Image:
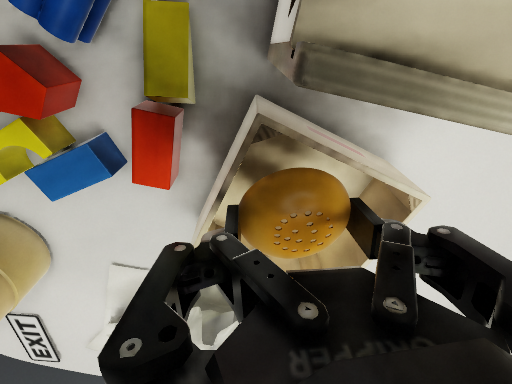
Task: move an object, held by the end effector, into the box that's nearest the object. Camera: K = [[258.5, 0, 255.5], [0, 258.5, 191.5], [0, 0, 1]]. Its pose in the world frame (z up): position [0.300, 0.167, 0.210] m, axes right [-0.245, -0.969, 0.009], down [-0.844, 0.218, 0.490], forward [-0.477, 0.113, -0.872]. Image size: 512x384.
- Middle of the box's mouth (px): x=299, y=234
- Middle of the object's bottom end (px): x=292, y=213
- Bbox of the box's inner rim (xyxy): [192, 123, 421, 306]
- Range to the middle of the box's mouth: 19.3 cm
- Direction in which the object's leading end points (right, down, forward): [-0.06, -0.63, 0.77]
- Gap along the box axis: 7.5 mm
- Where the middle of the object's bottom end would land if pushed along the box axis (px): x=291, y=207
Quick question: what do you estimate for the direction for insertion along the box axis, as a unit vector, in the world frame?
[0.00, 0.00, -1.00]
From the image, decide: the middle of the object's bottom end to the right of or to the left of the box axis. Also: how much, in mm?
Left, 0.9 mm
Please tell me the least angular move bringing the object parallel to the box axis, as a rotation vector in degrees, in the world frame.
[-1, 10, 0]
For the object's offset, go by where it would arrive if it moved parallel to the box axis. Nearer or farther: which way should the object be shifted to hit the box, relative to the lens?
Farther
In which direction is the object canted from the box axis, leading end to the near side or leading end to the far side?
Near side
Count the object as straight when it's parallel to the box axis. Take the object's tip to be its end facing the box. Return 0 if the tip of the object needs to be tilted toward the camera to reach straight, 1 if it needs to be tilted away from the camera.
1
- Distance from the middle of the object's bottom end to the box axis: 24.8 mm
